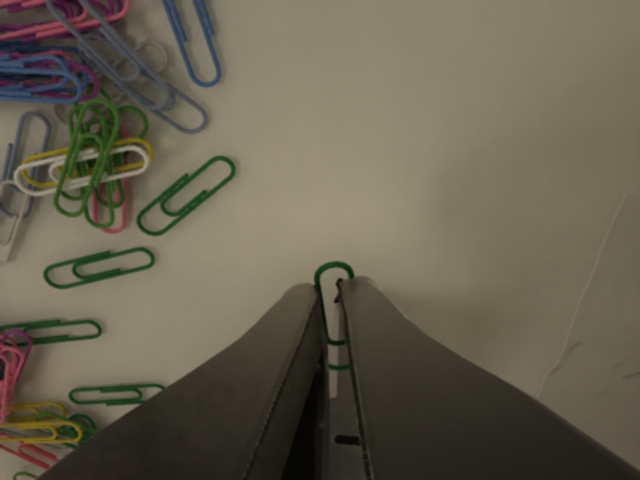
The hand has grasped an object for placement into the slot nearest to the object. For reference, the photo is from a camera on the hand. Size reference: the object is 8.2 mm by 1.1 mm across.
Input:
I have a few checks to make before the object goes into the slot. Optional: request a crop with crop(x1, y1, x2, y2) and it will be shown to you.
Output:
crop(230, 190, 520, 480)
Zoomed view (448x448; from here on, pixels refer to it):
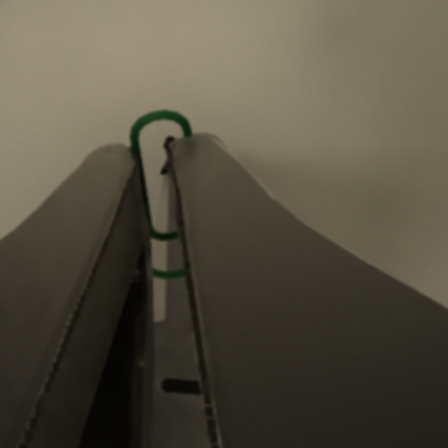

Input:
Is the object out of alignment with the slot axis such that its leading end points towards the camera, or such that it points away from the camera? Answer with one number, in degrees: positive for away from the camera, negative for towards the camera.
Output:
+12

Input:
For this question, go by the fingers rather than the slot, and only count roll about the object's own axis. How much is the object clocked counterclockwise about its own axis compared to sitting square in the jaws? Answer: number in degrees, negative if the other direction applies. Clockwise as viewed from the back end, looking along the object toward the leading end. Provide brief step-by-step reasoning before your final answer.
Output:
Across its leading end, its midline runs from (152, 280) to (198, 272)
Square in the fingers, that would run from (152, 278) to (199, 275)
So it's rolled about 6° counterclockwise
Answer: +6

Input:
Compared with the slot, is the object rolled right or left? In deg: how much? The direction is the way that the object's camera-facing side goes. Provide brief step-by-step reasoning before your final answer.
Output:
Across its leading end, its midline runs from (152, 280) to (198, 272)
Matched to the slot, that would run from (152, 278) to (199, 275)
So it's rolled about 8° right
Answer: 8° right

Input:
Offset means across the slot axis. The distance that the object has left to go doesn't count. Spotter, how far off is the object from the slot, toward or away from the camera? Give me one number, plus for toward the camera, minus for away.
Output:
-6.3 mm

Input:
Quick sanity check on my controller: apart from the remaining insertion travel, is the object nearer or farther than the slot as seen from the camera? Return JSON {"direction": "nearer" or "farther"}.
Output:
{"direction": "farther"}

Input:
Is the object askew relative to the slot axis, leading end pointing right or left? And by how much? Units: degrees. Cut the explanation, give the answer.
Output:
11° right

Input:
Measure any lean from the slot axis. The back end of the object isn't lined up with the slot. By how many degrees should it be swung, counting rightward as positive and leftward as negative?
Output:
+11°
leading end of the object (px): (175, 276)
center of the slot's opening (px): (195, 387)
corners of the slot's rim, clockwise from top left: (160, 377), (229, 383), (230, 397), (160, 391)
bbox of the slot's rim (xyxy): [160, 377, 230, 397]
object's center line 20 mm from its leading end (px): (162, 179)
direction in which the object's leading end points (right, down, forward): [0.11, 0.71, 0.69]
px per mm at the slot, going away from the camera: 6.1

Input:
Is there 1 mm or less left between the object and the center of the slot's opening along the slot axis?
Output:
no
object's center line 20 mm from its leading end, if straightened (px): (201, 161)
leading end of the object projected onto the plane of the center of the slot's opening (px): (162, 340)
